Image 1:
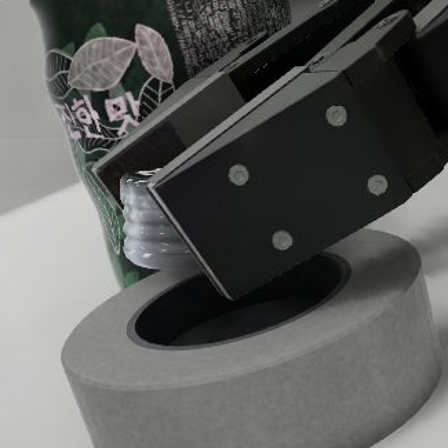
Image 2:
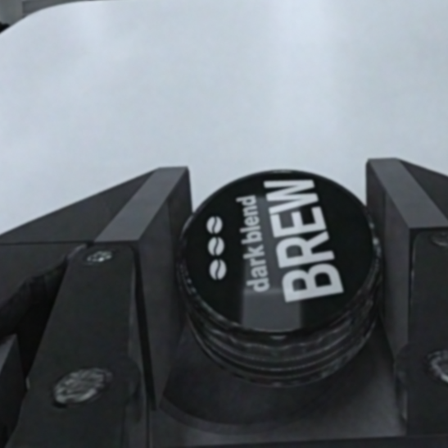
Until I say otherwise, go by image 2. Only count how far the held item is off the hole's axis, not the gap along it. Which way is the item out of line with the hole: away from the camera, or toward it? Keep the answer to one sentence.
It is out of line toward the camera.

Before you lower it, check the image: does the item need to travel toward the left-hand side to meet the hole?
Yes

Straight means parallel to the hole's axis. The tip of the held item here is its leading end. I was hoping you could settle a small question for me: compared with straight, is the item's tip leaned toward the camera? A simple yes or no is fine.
No
